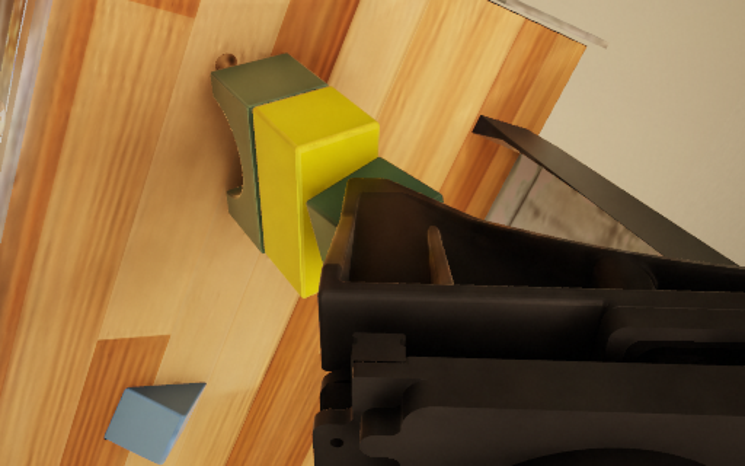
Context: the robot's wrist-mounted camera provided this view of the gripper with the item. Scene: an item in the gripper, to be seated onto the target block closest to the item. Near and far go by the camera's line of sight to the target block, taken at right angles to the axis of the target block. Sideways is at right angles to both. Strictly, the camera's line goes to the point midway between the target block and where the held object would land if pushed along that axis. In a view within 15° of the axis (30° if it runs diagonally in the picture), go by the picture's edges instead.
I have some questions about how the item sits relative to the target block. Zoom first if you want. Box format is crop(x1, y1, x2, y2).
crop(180, 0, 540, 360)
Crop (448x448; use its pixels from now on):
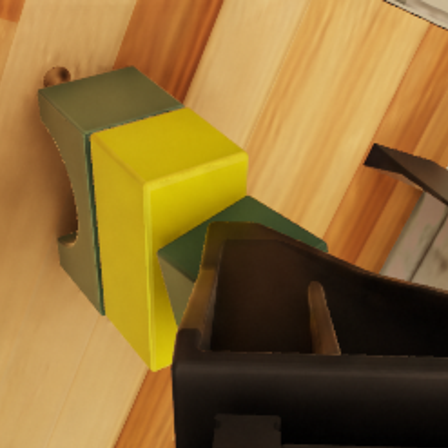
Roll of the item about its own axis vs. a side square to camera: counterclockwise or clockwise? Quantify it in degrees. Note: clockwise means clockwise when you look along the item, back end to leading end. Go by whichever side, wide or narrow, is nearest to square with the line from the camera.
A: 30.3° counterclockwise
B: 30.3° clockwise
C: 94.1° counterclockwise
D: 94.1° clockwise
B
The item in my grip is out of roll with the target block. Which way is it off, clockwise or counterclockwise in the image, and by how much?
Counterclockwise, by 10.2°.
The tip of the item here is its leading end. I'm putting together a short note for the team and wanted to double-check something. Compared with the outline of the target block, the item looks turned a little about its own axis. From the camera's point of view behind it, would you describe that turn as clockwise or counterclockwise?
Counterclockwise
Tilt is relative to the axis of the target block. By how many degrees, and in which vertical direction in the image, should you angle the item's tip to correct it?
6.2° up
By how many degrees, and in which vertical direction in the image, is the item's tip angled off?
6.2° down
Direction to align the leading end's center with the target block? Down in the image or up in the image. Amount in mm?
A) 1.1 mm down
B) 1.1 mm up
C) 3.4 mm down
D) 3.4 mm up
C
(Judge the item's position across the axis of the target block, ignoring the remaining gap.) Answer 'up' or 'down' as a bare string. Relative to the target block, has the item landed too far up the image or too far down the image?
up
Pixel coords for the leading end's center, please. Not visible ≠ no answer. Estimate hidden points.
[212, 265]
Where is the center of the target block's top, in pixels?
[198, 270]
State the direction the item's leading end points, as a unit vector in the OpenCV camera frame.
[-0.63, -0.46, 0.63]
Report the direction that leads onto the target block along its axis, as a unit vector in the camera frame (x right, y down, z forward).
[-0.56, -0.55, 0.62]
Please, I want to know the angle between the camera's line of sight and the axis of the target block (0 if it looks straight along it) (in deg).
48.6°
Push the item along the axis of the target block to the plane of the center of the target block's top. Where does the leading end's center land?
[207, 260]
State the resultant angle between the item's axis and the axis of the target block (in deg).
6.3°
